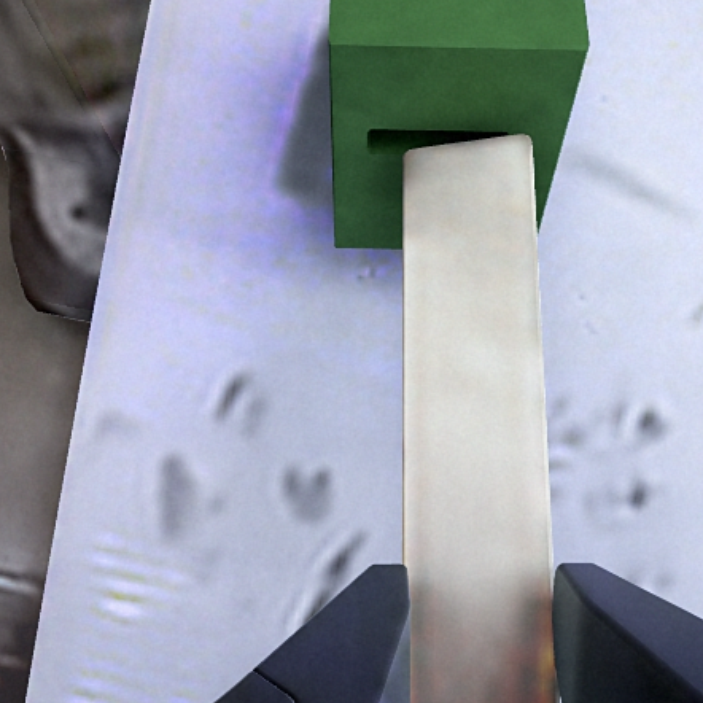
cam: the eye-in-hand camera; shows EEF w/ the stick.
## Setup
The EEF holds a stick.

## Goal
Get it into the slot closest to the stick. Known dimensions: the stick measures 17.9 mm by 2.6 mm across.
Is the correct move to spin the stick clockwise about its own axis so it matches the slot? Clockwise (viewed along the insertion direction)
yes
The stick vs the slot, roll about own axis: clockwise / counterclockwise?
counterclockwise
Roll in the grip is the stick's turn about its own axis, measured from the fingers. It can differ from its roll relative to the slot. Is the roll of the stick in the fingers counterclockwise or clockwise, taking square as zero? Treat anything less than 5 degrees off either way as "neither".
counterclockwise
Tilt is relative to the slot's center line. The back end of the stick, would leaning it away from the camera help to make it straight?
No
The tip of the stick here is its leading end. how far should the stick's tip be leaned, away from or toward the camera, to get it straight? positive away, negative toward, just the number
+6°
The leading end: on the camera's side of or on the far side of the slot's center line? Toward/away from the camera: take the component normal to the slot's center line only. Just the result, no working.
camera's side
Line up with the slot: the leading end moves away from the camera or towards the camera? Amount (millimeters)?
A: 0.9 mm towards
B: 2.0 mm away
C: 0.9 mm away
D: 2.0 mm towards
B
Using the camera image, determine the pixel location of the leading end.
(466, 145)
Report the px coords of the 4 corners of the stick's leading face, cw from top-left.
(402, 148), (531, 130), (532, 142), (405, 159)
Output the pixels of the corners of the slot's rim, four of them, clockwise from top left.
(367, 129), (510, 131), (505, 156), (366, 153)
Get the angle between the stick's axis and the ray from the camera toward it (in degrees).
52
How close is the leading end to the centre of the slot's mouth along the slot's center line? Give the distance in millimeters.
2.7 mm
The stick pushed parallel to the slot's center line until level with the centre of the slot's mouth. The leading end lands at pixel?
(466, 130)
